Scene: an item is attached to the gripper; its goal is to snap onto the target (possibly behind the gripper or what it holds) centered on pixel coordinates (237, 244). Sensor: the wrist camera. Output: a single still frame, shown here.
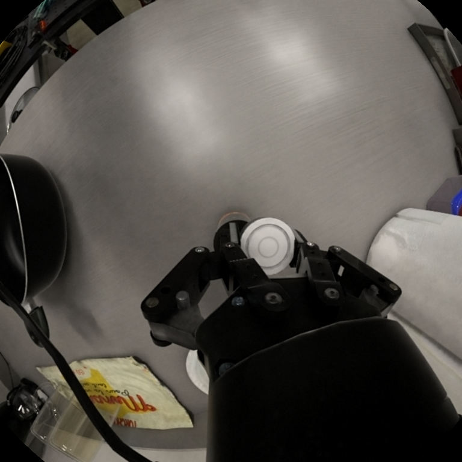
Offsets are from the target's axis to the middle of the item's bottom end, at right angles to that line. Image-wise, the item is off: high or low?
High
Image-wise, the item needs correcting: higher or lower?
Lower
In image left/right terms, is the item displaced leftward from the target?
No
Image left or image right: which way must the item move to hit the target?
Image left
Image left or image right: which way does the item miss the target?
Image right
